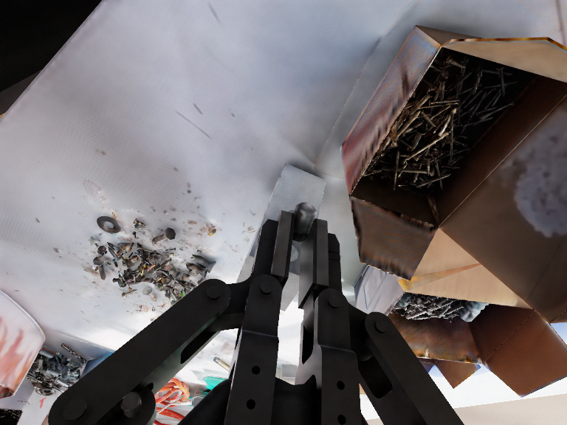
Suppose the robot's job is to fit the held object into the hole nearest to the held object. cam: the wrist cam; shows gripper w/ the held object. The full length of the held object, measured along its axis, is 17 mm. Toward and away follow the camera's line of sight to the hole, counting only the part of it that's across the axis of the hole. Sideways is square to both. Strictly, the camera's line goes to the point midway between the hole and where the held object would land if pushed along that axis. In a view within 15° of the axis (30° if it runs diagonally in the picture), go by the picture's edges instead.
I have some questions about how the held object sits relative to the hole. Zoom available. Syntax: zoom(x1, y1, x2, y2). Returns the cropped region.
zoom(250, 180, 350, 280)
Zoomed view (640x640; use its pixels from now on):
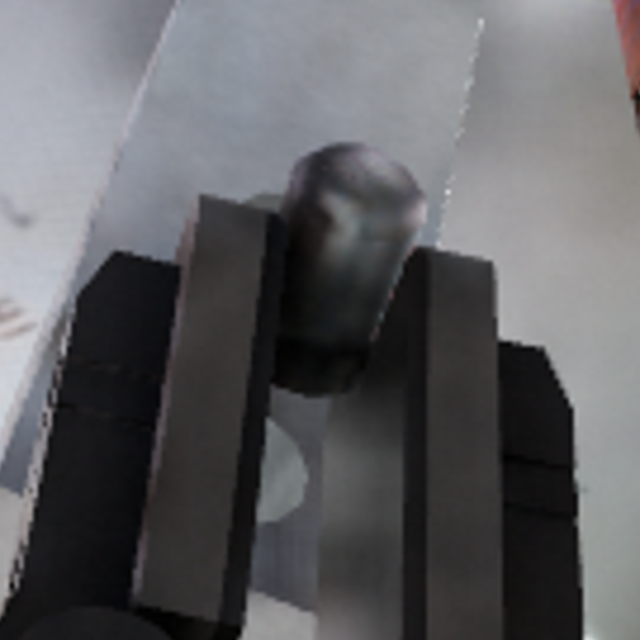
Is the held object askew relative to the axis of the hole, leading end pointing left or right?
Right
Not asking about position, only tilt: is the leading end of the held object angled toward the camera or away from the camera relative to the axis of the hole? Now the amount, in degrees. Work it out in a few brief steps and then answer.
If it were straight, the held object would be seen about 48° from end-on
It's seen about 50° from end-on
Its rear end leans 50 - 48 = 2° away from the camera, so its leading end points toward the camera
So: 2° toward
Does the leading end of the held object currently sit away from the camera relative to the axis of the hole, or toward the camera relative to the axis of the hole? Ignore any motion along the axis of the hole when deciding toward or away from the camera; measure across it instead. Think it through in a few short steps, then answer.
Leading end at (301, 349), hole at (235, 460)
Gap along the axis ≈ 16.8 mm
Pushed straight in, it lands at (225, 483)
Its miss has a component of 24.9 px toward the camera
Scale that way ≈ 8.92 px/mm
Offset = 24.9 / 8.92 = 2.8 mm
So: Toward
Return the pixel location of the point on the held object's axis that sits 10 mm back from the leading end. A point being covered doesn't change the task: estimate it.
(337, 250)
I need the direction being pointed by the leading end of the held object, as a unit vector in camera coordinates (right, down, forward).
[-0.24, 0.76, 0.60]
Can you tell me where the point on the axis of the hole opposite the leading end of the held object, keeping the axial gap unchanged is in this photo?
(310, 326)
